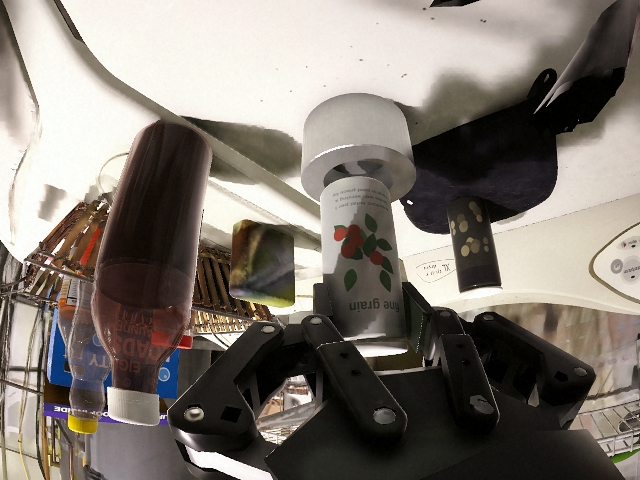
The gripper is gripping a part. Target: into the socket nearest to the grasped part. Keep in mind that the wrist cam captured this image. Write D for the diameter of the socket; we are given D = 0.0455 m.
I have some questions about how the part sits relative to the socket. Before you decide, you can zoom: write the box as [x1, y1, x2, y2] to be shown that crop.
[200, 70, 530, 400]
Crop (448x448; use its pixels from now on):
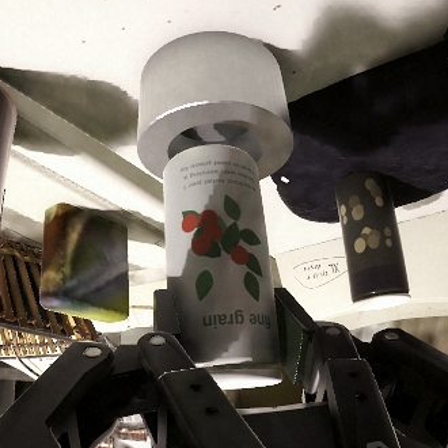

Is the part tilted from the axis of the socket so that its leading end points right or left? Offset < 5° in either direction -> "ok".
ok

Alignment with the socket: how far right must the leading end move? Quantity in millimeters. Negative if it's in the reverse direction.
3

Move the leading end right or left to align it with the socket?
right

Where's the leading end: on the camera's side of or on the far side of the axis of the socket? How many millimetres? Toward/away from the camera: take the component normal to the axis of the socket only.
8 mm to the camera's side

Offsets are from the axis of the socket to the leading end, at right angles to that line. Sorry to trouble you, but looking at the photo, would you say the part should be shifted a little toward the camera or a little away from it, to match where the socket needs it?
away

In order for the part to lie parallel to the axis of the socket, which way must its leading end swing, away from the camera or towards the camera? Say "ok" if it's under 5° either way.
ok
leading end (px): [210, 169]
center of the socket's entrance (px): [215, 152]
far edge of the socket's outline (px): [216, 177]
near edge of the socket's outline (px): [214, 122]
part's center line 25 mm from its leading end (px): [213, 220]
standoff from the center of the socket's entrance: 14 mm
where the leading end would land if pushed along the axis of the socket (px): [208, 142]
